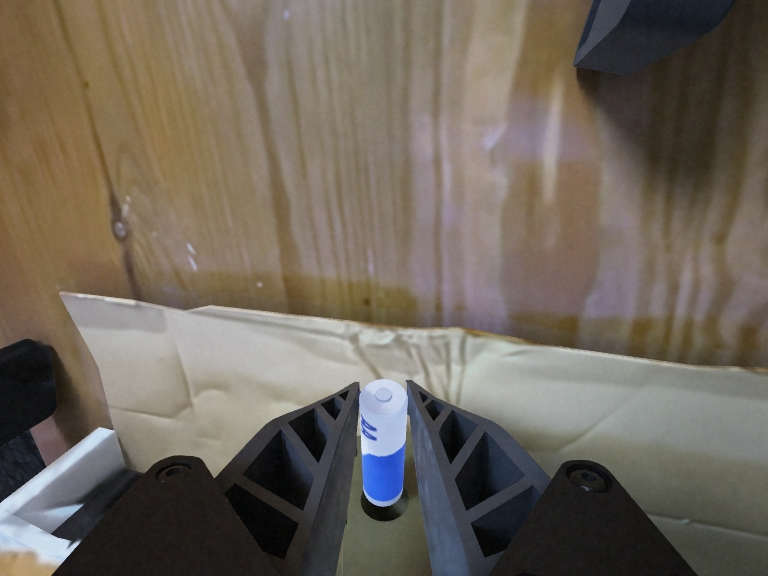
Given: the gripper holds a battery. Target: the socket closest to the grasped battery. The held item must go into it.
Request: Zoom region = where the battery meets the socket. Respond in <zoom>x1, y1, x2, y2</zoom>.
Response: <zoom>250, 326, 500, 576</zoom>
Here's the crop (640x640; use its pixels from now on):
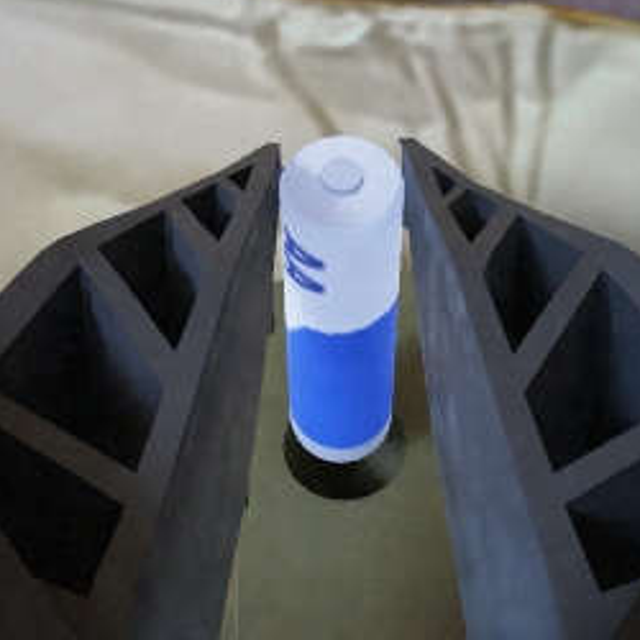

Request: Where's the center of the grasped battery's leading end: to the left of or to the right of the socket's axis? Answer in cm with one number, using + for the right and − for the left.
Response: -0.05

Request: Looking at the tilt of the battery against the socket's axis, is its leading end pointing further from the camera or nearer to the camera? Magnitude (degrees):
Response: 13° further
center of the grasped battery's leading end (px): (340, 414)
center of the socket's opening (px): (344, 443)
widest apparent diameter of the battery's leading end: 101 px
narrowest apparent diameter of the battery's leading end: 99 px
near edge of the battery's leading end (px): (341, 466)
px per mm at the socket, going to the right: 6.9
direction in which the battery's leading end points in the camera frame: [0.00, 0.84, 0.55]
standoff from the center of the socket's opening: 0.55 cm
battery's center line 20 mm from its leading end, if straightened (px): (338, 302)
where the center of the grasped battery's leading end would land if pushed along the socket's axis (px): (341, 443)
